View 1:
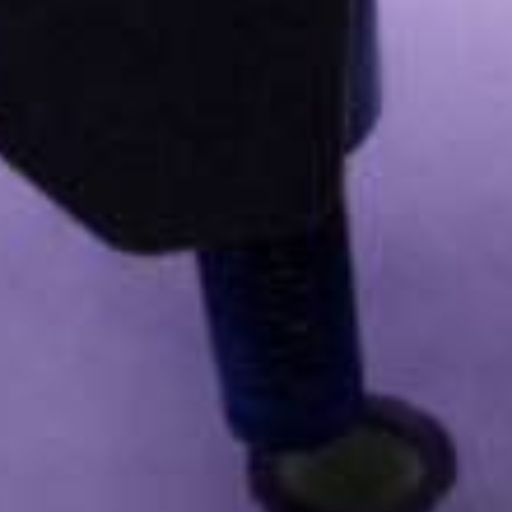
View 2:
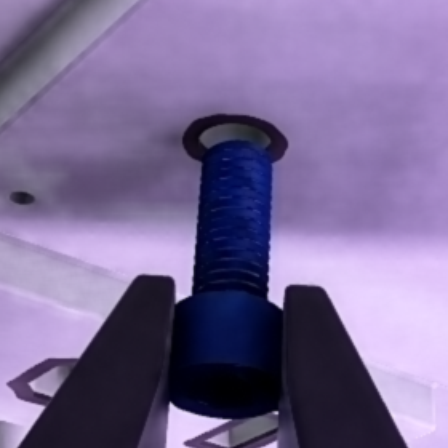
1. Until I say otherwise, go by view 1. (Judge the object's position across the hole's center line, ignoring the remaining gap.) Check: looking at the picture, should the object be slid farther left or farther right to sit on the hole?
Farther right
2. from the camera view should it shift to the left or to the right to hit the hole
to the right
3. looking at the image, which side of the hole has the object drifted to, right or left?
left
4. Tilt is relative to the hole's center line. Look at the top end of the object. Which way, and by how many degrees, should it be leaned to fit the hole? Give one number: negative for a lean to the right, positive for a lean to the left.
-4°
